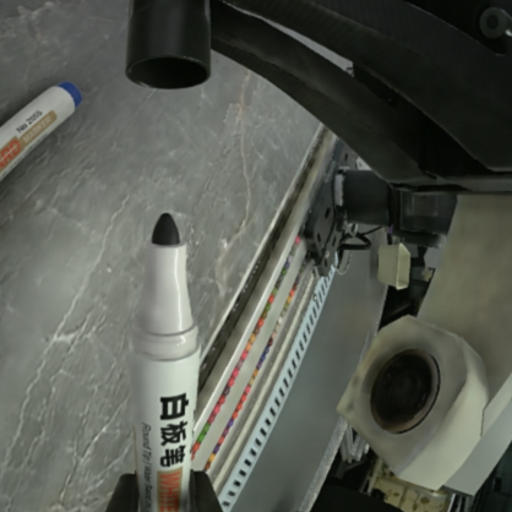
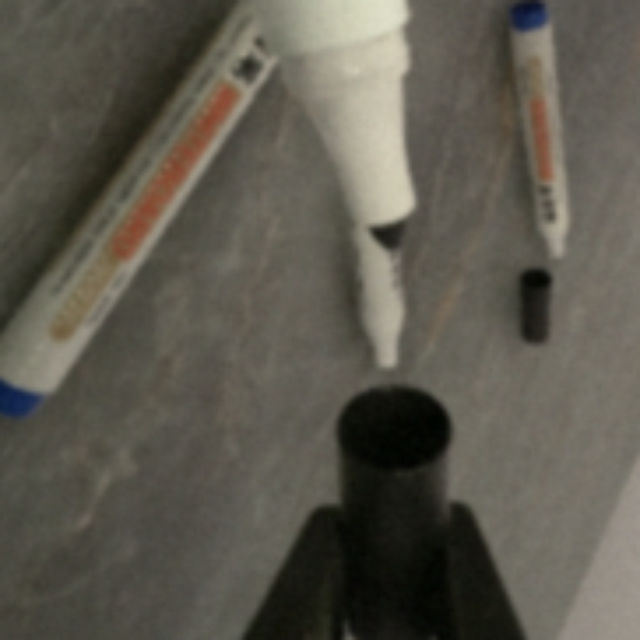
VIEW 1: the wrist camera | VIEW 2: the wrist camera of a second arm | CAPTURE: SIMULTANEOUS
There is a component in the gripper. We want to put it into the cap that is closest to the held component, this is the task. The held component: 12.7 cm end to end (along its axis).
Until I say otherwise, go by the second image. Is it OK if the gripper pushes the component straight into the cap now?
Not yet. Tilt the component's back end 12 deg right, pivoting on its leading end. Then push it straight in.

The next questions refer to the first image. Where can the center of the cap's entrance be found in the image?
(168, 74)

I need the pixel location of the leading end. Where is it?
(165, 212)

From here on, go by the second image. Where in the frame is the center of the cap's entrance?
(394, 425)

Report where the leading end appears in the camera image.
(393, 249)

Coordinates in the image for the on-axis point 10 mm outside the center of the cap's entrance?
(393, 358)

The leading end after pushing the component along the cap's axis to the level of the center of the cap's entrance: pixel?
(394, 425)

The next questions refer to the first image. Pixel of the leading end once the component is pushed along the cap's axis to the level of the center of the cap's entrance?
(168, 74)
